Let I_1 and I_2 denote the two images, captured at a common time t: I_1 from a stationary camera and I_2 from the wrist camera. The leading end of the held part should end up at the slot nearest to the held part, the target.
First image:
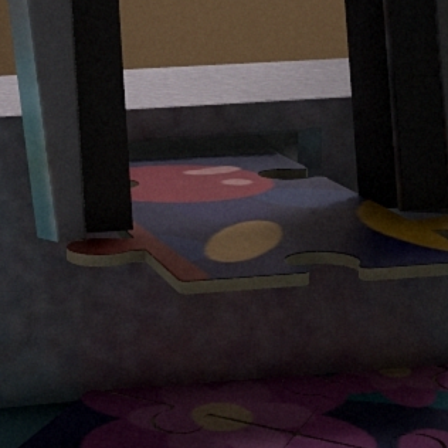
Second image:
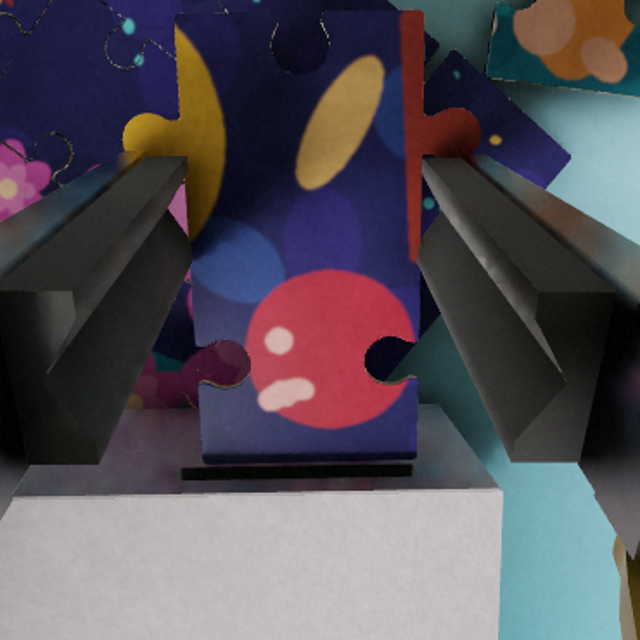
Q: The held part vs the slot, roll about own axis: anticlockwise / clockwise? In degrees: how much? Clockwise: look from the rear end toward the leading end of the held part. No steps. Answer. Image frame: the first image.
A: clockwise, 1°
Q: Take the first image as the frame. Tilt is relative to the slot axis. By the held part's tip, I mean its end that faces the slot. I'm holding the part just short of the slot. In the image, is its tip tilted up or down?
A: Down
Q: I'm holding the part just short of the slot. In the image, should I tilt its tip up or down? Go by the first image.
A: Up
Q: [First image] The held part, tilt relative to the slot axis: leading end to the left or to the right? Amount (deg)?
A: left, 1°
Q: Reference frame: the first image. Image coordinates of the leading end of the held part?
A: [166, 162]
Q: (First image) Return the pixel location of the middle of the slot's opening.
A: [177, 157]
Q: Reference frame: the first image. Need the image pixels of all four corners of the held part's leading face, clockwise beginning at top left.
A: [55, 163], [274, 151], [274, 161], [55, 173]
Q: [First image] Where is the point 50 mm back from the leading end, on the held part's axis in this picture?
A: [248, 216]
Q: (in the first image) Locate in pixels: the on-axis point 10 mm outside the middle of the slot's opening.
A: [191, 170]
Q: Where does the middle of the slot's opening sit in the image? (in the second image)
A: [297, 471]
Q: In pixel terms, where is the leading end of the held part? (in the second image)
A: [310, 460]
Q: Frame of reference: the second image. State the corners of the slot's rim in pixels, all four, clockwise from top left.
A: [180, 467], [412, 463], [418, 476], [174, 480]
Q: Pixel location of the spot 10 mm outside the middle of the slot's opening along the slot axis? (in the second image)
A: [296, 426]
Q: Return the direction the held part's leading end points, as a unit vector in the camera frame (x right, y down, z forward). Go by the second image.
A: [0.02, 0.97, 0.23]
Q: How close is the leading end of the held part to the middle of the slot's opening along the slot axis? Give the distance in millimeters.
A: 2 mm
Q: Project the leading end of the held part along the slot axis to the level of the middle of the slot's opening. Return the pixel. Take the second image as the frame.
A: [310, 471]
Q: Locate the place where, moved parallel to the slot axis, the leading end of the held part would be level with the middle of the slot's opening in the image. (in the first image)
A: [163, 159]
